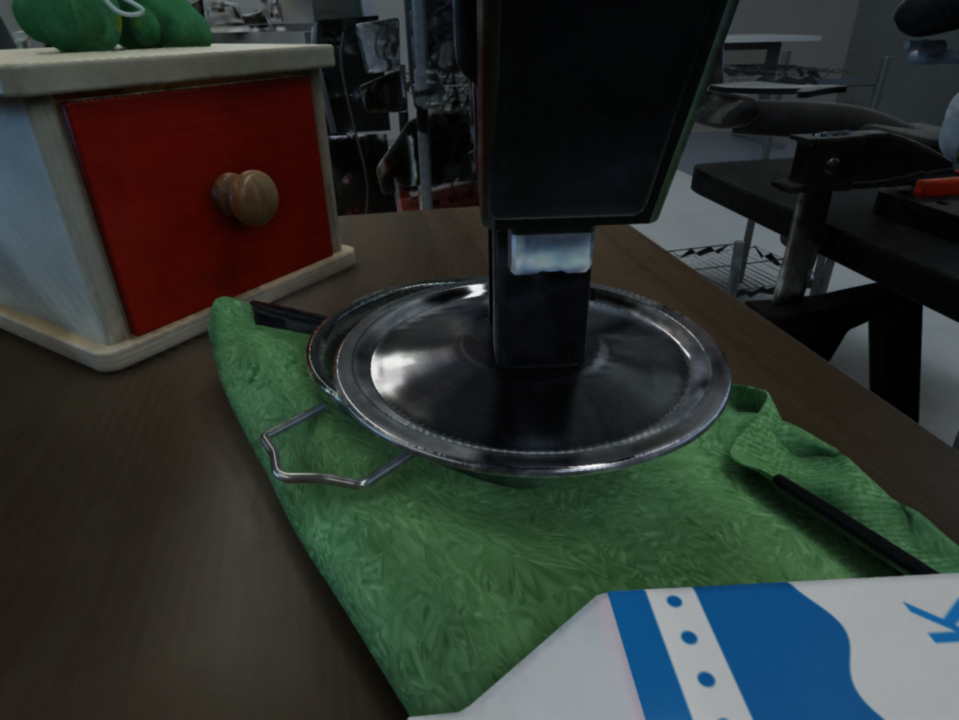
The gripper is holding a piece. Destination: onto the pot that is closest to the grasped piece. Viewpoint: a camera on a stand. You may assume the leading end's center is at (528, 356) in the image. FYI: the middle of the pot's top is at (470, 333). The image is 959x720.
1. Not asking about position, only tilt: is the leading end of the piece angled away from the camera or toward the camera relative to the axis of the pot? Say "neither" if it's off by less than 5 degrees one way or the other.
neither

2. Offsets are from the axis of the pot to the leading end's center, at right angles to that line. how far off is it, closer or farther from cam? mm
closer, 27.3 mm

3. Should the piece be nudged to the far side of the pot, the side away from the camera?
Yes

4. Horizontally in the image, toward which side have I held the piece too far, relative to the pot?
The right.

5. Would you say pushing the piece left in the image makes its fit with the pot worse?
No

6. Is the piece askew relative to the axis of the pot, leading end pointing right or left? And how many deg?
0 degrees

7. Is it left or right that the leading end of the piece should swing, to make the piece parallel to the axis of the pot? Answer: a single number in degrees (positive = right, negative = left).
0

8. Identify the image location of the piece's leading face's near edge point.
(539, 482)

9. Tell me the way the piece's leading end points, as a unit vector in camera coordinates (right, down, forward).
[0.01, 0.87, 0.49]

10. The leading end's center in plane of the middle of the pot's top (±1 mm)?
no

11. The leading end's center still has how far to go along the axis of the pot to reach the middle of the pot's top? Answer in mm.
6.6 mm
